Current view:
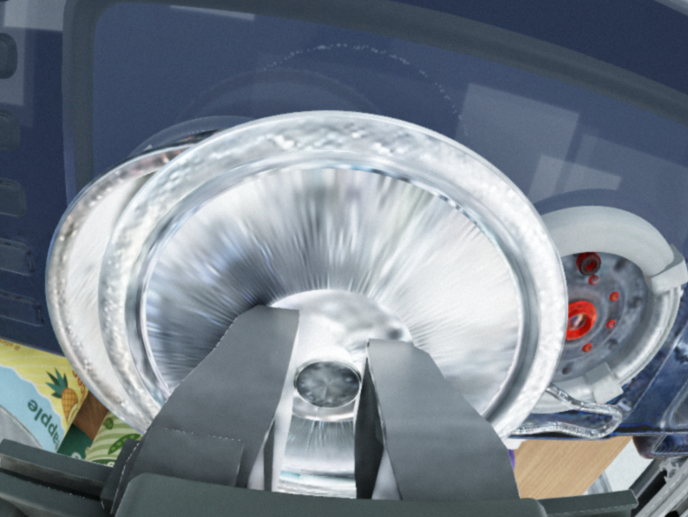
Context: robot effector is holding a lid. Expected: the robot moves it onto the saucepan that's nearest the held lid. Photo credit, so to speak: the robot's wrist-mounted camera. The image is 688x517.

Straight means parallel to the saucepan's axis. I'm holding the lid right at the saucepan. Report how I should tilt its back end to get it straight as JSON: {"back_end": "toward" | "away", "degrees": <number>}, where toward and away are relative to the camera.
{"back_end": "away", "degrees": 2.5}

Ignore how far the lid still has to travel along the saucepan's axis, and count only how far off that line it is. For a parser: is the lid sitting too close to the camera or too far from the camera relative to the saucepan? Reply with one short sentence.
It is too close to the camera.

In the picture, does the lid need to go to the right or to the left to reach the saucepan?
It needs to go to the left.

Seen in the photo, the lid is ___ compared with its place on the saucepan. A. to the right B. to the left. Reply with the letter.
A

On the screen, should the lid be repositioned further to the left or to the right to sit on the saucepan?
It should be repositioned further to the left.
